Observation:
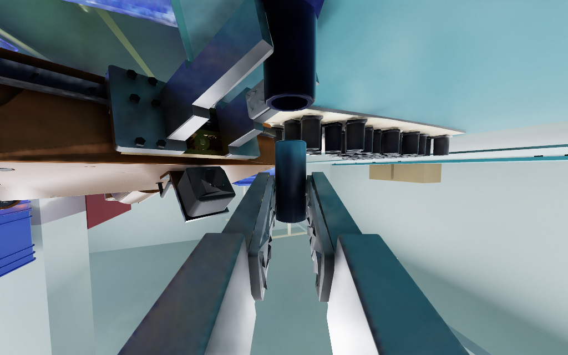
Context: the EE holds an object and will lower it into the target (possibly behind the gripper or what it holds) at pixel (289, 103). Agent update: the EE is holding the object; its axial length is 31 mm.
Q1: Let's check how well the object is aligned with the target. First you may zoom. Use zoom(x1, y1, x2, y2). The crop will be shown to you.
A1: zoom(210, 40, 410, 240)
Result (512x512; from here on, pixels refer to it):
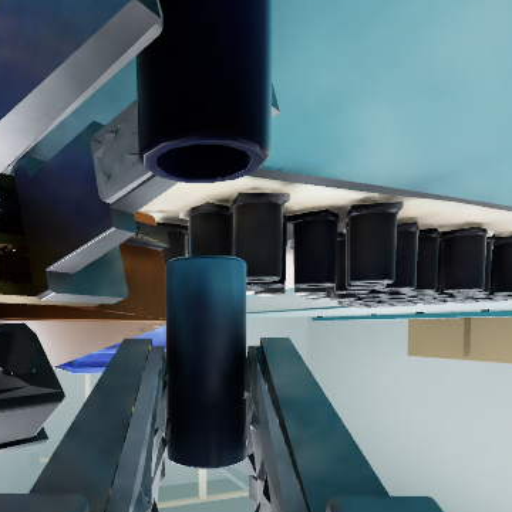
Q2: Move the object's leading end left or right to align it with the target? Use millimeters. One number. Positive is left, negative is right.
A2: +0.3
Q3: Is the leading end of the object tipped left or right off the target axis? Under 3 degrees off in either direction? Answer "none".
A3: none
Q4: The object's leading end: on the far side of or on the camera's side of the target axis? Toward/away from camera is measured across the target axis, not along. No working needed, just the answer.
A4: far side
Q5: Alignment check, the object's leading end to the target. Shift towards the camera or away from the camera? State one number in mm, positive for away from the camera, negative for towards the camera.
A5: -3.5
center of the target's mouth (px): (203, 163)
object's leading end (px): (205, 261)
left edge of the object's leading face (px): (165, 262)
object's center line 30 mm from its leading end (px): (206, 451)
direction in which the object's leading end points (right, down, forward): [0.00, -1.00, -0.04]
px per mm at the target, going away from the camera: 2.5
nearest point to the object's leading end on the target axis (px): (203, 258)
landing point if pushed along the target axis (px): (205, 171)
